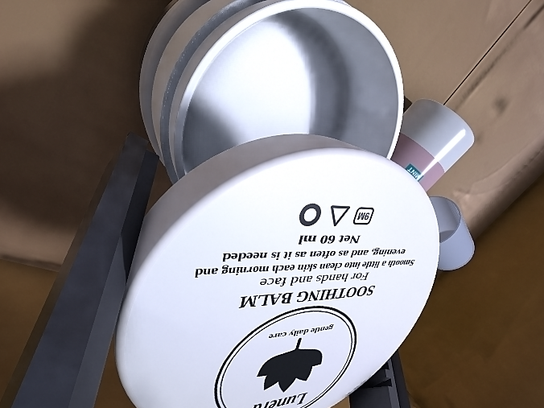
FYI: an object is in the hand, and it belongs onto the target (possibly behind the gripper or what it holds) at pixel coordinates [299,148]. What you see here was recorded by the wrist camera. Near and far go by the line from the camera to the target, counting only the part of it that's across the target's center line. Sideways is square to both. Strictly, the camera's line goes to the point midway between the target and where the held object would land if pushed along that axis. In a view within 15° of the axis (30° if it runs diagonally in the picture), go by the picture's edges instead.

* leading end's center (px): x=279, y=288
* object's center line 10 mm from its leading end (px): x=299, y=316
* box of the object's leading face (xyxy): [113, 134, 401, 398]
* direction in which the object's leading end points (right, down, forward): [-0.37, -0.44, 0.82]
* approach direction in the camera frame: [-0.34, -0.55, 0.76]
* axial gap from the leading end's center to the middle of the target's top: 25.3 mm
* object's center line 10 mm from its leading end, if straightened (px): x=298, y=321
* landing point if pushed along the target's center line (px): x=245, y=228
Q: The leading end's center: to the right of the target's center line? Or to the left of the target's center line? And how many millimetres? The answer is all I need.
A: left, 25.3 mm
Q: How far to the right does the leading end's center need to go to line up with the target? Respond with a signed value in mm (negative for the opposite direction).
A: +25.3
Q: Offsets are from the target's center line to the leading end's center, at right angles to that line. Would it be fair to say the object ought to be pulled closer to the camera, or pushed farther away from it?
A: pulled
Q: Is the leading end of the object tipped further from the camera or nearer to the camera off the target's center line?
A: further
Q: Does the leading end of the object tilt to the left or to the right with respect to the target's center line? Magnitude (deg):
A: left, 6°
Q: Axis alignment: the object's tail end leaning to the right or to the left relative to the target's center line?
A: right
